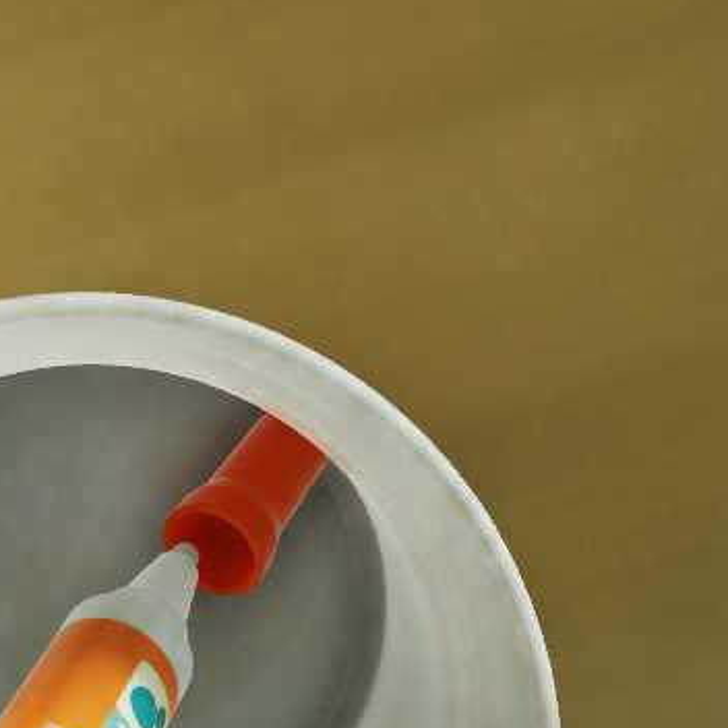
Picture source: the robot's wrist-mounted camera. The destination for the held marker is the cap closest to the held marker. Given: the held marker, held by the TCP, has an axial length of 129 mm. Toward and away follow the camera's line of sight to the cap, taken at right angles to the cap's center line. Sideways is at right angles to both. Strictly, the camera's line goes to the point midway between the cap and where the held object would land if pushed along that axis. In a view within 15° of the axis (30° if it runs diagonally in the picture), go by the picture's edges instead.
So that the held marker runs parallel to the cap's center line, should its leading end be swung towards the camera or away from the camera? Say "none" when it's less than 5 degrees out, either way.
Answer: towards
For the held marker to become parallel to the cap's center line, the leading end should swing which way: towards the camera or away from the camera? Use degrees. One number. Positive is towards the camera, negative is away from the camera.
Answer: +12
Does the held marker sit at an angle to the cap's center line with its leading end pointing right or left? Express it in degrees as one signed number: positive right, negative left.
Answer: -3
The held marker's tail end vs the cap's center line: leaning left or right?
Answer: right
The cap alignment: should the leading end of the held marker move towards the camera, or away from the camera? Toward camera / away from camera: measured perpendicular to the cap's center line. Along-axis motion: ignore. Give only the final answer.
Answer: away
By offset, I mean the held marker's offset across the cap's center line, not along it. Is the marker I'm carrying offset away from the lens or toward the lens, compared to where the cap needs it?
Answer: It's offset toward the lens.
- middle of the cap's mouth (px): (212, 551)
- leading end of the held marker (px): (187, 552)
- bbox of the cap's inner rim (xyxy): [170, 512, 254, 589]
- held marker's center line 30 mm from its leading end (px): (112, 677)
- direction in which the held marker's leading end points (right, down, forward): [0.32, -0.38, 0.87]
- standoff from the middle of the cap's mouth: 4.2 mm
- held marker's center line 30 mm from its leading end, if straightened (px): (77, 698)
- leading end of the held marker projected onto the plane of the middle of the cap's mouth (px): (201, 534)
